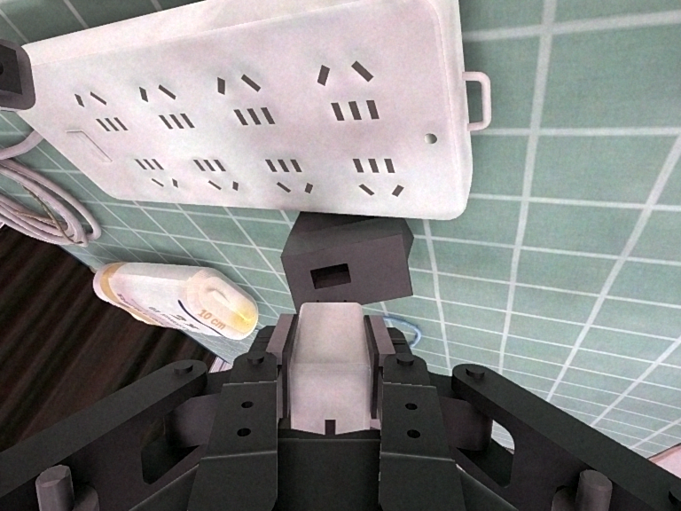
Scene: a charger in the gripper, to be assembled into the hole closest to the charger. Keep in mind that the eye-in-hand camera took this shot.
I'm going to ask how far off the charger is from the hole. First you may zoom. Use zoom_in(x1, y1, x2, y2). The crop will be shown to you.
zoom_in(240, 220, 420, 400)
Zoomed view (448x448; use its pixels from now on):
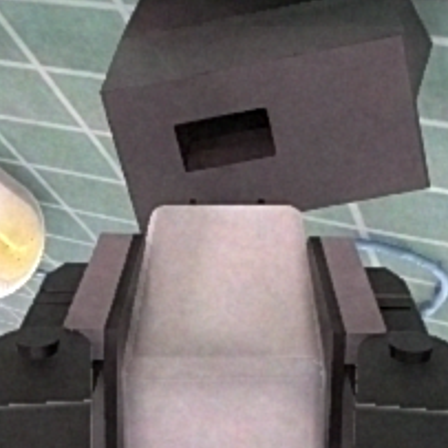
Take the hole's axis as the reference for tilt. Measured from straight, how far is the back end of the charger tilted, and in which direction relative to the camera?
5°, toward the camera
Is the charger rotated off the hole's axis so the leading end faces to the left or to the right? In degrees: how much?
left, 1°
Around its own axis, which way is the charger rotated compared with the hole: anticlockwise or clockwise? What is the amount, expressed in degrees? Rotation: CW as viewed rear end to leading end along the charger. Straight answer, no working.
clockwise, 13°
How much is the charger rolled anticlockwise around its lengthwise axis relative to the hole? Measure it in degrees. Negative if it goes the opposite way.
-13
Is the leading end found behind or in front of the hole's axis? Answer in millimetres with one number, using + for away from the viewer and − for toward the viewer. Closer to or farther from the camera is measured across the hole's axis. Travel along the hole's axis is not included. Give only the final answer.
10
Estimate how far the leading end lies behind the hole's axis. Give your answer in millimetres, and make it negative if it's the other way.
10
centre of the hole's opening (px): [225, 140]
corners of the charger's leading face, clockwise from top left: [188, 198], [265, 198], [264, 229], [189, 229]
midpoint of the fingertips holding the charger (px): [225, 310]
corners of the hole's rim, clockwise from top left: [172, 124], [266, 106], [277, 155], [185, 173]
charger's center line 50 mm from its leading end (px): [224, 362]
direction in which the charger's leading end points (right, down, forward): [-0.02, -0.29, 0.96]
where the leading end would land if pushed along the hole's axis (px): [228, 187]
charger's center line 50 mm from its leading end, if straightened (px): [217, 388]
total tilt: 5°
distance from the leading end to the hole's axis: 10 mm
